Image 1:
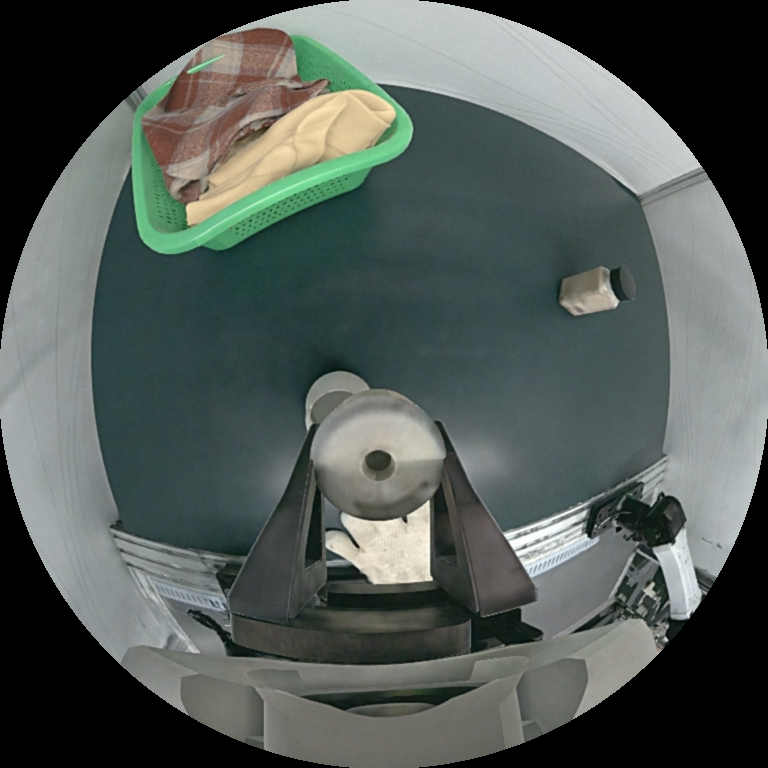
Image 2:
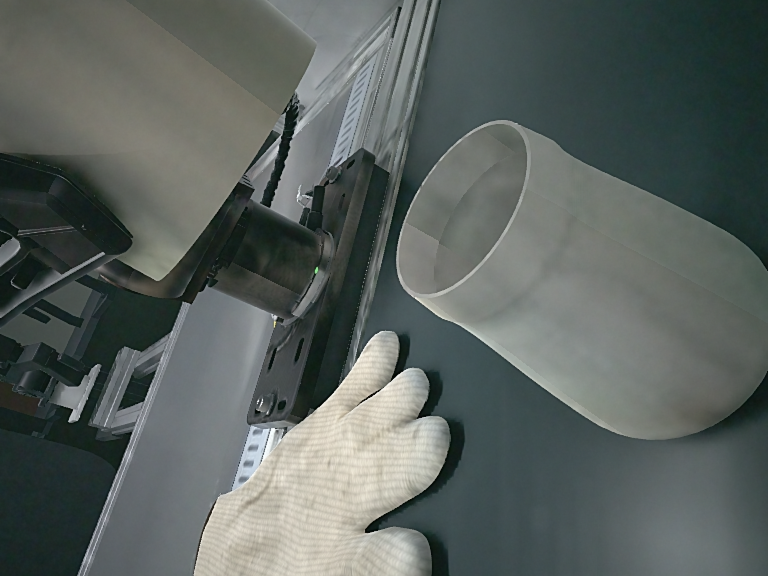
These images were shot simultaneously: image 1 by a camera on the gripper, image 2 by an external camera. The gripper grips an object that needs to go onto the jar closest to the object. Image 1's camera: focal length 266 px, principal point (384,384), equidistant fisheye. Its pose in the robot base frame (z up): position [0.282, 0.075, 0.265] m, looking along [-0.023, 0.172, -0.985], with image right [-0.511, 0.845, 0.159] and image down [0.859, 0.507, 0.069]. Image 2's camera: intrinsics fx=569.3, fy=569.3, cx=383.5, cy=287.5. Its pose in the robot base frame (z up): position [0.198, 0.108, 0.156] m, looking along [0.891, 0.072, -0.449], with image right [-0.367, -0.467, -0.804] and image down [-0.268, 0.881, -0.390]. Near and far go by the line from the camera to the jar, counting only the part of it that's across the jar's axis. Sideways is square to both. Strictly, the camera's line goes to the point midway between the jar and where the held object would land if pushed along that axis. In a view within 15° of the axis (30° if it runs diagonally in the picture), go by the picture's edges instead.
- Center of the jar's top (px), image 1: (340,423)
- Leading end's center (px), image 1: (377,439)
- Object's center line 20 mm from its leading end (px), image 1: (377,452)
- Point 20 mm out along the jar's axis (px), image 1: (339,430)
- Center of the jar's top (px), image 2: (455,208)
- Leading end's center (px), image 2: (233,160)
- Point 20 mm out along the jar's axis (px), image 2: (387,166)
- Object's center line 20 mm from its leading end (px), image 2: (126,87)
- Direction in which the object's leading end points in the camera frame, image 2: [0.76, 0.50, 0.40]
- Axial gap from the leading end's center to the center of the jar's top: 51 mm
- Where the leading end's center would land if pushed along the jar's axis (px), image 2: (449,275)
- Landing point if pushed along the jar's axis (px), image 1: (367,419)
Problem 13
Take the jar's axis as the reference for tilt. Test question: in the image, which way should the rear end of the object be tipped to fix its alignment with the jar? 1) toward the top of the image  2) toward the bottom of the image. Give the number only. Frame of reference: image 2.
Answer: 2
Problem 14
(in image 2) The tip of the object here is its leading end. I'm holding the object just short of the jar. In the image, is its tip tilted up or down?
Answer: Down
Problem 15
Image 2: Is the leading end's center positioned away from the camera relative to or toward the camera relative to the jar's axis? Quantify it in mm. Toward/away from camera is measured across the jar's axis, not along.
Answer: Toward, 13 mm
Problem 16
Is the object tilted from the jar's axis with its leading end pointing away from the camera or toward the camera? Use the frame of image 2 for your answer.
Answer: Toward
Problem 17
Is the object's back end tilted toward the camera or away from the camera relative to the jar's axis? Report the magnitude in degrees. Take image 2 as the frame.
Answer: Away, 4 degrees
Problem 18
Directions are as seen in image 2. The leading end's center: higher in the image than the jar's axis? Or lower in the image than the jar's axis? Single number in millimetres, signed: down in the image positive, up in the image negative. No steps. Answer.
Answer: 14
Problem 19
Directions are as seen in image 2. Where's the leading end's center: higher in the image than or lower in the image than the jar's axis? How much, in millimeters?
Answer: Lower, 14 mm
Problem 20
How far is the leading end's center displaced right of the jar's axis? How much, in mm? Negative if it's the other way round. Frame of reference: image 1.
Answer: 18
